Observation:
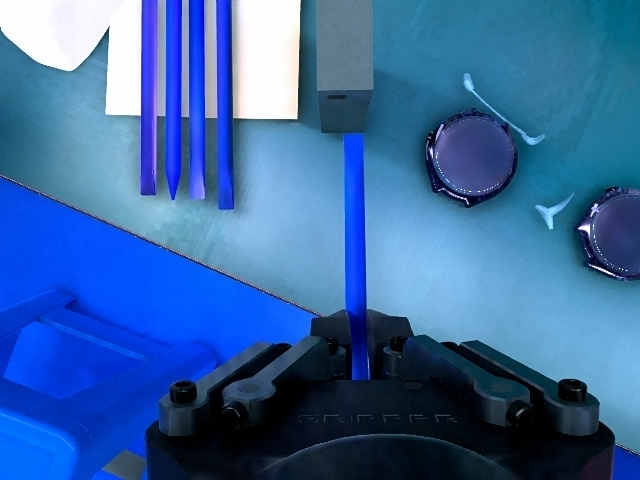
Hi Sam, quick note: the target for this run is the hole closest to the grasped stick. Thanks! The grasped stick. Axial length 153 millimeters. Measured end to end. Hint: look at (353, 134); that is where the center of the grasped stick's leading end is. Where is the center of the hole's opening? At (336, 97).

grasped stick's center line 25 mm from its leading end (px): (354, 190)
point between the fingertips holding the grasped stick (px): (355, 315)
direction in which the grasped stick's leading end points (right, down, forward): [0.00, -0.96, 0.27]
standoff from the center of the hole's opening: 15.9 mm
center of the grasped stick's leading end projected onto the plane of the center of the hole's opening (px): (353, 97)
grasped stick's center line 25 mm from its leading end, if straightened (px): (354, 193)

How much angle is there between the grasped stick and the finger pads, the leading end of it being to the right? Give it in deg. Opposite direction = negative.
0

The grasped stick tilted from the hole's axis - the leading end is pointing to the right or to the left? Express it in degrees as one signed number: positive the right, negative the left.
0

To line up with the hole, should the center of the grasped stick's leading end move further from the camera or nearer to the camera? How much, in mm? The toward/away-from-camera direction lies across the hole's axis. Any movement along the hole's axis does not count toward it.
0.5 mm nearer

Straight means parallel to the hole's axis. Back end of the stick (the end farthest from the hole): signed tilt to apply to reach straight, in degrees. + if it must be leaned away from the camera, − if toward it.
13°

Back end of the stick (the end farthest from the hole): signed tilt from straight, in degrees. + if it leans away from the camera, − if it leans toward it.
-13°

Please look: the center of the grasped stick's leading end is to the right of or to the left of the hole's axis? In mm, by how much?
7.1 mm right

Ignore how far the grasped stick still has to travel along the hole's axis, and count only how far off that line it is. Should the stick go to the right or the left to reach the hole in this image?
The left
